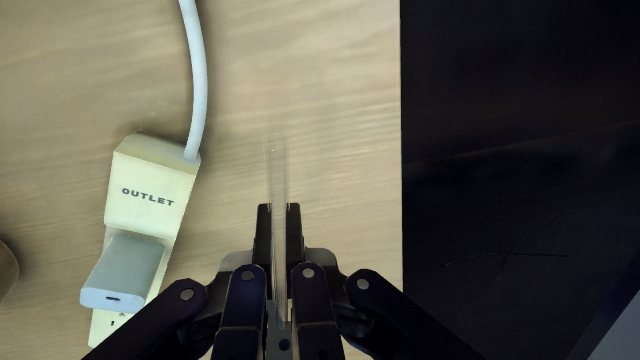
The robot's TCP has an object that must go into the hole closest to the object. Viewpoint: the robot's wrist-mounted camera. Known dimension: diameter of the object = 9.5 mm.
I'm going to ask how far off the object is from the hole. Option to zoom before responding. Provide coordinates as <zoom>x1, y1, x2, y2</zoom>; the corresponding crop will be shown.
<zoom>230, 260, 330, 360</zoom>
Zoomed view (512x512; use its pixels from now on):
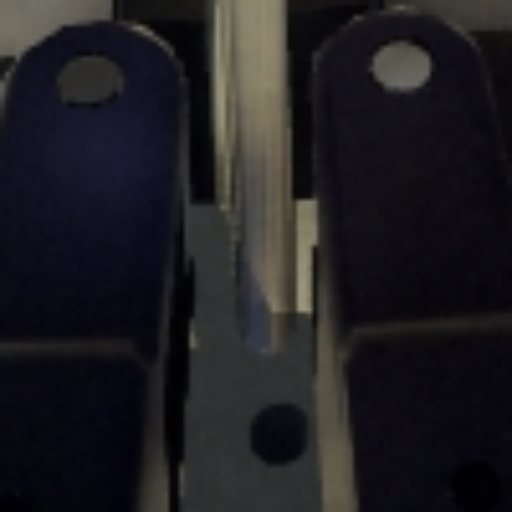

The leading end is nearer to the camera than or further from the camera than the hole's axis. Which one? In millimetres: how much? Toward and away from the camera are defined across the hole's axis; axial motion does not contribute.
further, 3.7 mm

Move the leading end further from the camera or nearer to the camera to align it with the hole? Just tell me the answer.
nearer

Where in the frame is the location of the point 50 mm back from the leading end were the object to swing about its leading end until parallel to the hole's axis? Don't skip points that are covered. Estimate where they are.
(262, 141)

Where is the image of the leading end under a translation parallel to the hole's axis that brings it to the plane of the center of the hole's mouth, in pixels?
(269, 413)

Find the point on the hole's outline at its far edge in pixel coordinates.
(279, 402)

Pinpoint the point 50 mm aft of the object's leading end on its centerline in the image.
(264, 221)

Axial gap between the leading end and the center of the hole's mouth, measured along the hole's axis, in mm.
28.4 mm

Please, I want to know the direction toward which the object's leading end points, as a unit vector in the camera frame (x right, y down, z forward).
[-0.08, 0.64, 0.76]

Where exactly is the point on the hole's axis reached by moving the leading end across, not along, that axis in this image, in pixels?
(278, 346)

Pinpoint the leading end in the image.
(267, 325)

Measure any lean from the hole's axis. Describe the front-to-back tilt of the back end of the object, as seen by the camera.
Leaning toward the camera

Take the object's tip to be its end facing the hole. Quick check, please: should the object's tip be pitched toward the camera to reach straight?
Yes

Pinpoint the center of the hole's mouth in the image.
(280, 433)
